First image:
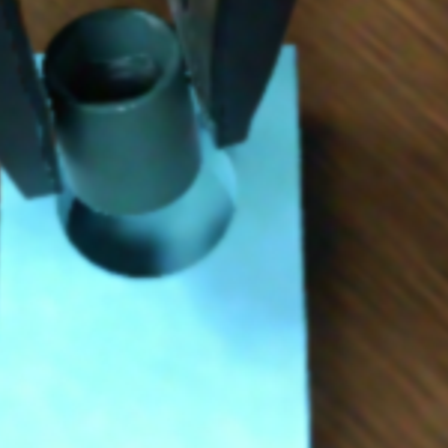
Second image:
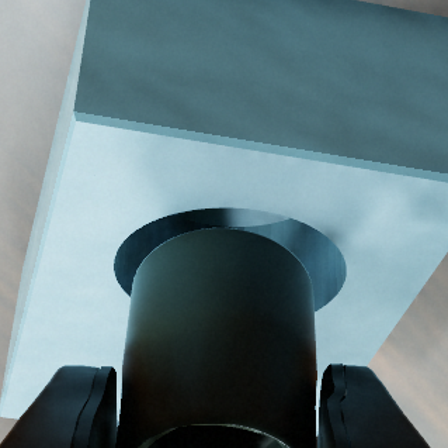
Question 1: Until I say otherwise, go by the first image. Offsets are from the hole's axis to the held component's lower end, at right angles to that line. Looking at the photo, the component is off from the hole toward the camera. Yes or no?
No
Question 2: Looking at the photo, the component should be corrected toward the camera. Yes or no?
Yes
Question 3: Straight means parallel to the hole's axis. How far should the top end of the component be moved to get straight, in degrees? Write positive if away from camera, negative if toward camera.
-15°
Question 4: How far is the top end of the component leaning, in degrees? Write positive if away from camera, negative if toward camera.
+15°
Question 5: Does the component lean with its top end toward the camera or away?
away
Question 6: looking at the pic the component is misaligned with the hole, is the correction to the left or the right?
to the right
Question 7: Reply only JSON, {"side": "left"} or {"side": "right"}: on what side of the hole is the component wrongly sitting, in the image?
{"side": "left"}
